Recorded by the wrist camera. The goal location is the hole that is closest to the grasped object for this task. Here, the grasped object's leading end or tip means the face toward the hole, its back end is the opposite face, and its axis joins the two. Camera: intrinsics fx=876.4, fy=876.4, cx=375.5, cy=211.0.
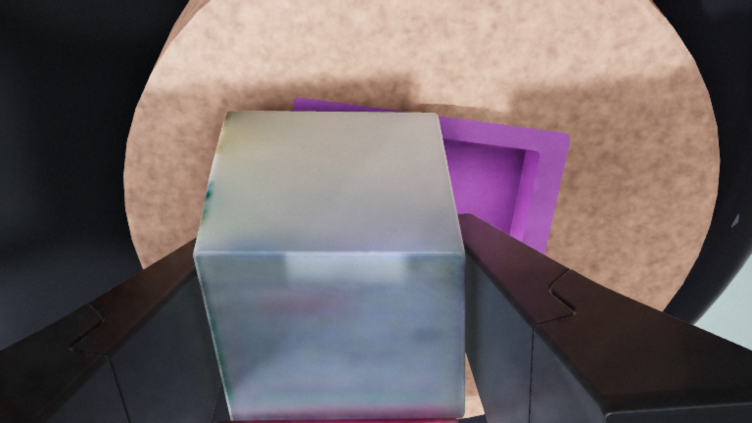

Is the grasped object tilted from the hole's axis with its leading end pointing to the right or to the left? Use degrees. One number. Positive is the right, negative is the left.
-1

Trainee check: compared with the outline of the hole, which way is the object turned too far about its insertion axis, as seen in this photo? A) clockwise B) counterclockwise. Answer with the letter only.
B

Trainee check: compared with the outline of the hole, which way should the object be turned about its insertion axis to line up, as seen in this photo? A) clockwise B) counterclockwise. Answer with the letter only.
A

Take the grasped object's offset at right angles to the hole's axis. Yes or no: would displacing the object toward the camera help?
No

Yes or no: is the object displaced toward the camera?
Yes

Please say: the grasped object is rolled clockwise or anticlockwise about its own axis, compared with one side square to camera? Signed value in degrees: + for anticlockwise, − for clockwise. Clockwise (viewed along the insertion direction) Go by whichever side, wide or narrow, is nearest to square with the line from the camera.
3

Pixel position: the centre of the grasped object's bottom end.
[339, 188]

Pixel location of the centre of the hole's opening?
[421, 219]

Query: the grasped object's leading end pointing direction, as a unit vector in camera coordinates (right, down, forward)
[-0.03, -0.55, 0.83]

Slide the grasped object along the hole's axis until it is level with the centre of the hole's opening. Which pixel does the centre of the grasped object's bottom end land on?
[339, 178]
